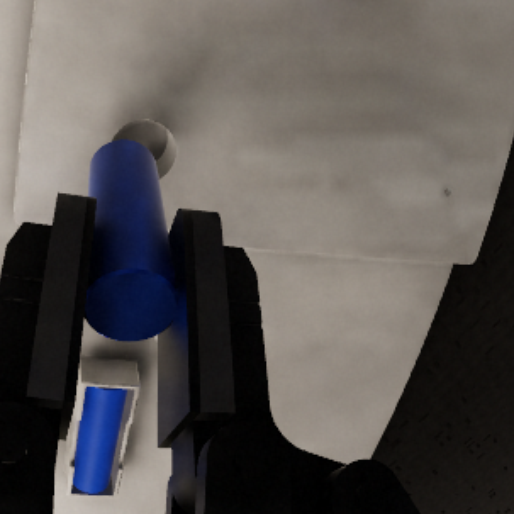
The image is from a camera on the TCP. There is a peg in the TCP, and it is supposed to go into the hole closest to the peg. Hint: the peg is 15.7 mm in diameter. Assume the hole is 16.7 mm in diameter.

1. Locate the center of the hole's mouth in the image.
(143, 152)

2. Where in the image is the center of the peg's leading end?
(123, 169)

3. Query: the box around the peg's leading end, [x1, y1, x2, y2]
[89, 138, 156, 198]

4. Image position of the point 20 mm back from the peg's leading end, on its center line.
(125, 214)

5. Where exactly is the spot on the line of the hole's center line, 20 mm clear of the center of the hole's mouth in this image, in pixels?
(153, 175)

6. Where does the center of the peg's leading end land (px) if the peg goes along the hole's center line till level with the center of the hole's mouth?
(119, 155)

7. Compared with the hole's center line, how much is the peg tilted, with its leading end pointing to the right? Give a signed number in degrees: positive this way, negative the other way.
7

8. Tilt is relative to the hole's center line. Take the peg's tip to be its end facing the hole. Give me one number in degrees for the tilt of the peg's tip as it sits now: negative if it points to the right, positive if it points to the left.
-7°

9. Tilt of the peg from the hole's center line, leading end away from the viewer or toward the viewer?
Toward

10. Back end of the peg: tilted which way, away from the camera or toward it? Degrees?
Away from the camera, 9°
